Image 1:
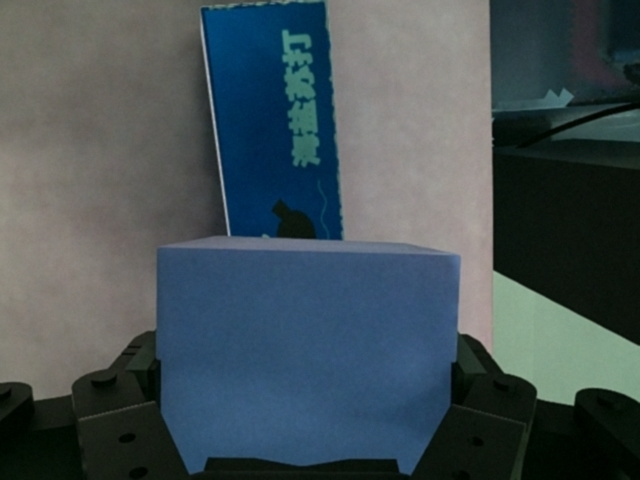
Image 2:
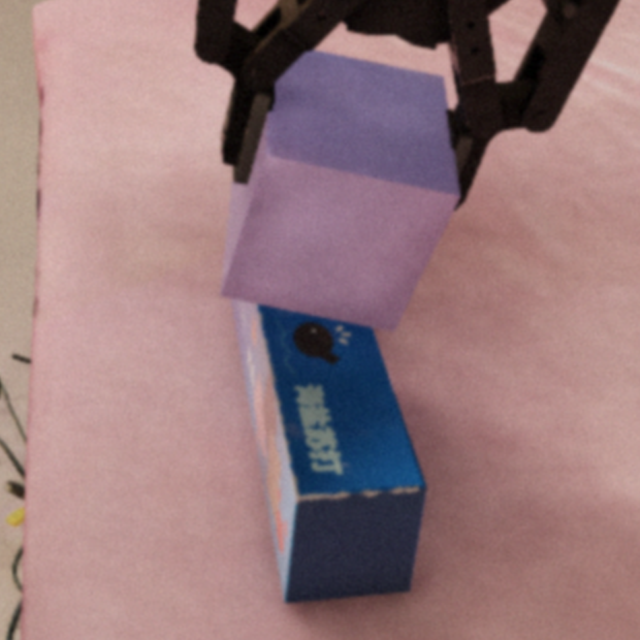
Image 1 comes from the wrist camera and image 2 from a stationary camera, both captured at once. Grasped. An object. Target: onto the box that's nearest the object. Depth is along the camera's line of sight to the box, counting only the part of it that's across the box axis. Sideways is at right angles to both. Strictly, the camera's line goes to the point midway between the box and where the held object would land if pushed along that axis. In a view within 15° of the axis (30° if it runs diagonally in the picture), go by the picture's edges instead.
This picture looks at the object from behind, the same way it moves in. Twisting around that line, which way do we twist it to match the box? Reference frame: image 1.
Counterclockwise.
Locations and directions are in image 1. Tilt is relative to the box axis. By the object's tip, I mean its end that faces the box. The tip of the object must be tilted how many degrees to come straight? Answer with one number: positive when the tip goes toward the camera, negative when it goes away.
+15°
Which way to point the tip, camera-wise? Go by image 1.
Toward the camera.
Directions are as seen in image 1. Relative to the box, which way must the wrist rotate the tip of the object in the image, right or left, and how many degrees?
Left, 6 degrees
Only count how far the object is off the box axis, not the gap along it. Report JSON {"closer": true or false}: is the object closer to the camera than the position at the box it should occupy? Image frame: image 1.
{"closer": false}
